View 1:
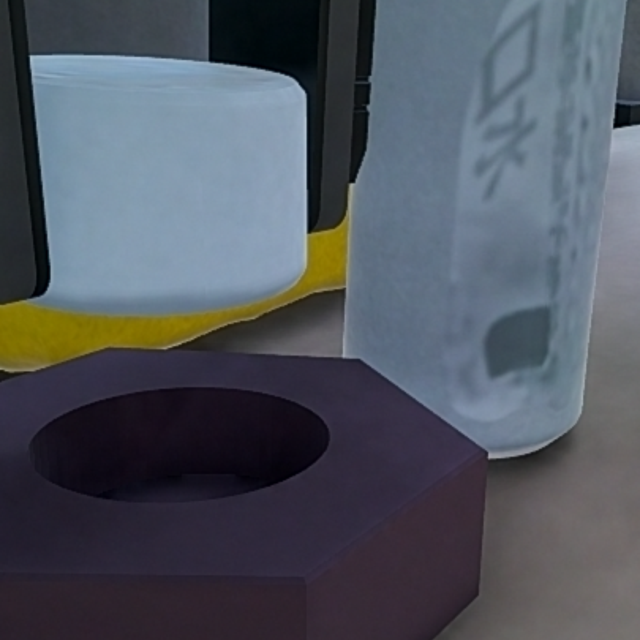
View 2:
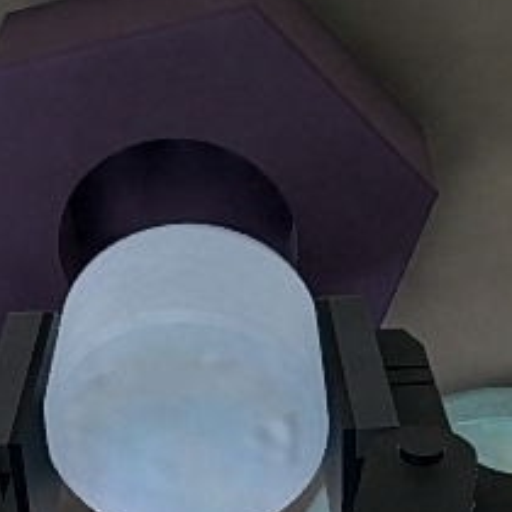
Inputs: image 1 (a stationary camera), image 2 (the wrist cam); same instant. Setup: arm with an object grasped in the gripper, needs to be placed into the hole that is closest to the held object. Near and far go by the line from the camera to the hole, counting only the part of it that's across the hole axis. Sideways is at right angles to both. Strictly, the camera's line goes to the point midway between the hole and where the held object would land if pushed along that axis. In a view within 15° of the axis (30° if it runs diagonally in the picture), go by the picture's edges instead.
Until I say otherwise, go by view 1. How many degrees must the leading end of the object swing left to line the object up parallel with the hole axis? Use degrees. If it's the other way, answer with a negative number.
0.8
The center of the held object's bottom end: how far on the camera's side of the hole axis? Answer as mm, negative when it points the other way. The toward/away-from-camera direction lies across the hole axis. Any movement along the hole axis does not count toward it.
1.4
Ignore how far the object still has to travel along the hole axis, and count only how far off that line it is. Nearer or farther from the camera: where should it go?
farther
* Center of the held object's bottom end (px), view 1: (155, 271)
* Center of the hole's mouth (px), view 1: (186, 438)
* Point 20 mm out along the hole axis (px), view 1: (180, 299)
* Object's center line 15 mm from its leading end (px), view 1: (148, 154)
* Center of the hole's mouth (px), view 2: (177, 249)
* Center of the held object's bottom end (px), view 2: (189, 334)
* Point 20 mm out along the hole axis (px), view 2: (169, 316)
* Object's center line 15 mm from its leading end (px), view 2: (186, 393)
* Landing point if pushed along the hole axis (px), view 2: (196, 251)
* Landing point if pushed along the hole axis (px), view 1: (163, 443)
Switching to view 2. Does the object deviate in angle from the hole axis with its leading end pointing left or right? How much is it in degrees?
1.0° left
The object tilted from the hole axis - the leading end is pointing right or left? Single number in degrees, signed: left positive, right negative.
1.0
